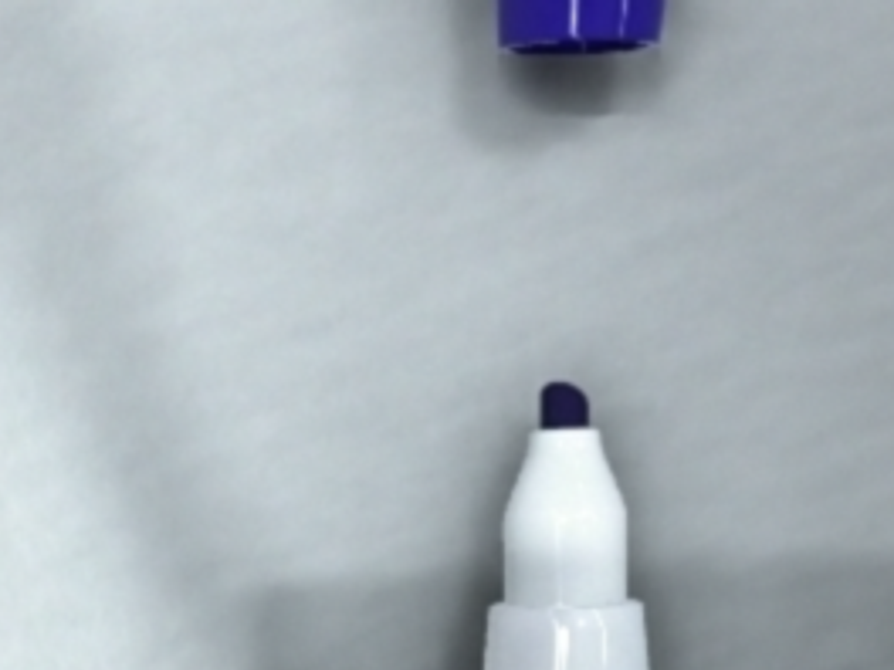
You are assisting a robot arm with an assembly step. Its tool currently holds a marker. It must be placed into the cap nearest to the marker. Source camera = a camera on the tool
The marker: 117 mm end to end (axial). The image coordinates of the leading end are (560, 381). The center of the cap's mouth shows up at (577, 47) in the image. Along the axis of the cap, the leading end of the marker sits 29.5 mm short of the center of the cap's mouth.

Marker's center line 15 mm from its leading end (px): (560, 536)
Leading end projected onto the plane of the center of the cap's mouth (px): (577, 49)

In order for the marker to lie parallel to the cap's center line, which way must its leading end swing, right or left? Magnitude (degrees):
Right, 3°

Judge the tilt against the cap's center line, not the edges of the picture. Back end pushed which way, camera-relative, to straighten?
Away from the camera.

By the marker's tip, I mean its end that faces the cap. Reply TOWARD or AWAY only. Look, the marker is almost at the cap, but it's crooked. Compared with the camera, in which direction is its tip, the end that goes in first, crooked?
AWAY

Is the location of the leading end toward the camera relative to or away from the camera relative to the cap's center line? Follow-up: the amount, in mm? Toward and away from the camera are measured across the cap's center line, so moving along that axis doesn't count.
Unclear from this view: somewhere between 1 mm toward and 13 mm away. A closer look or another angle would help.
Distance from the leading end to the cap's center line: 2 mm
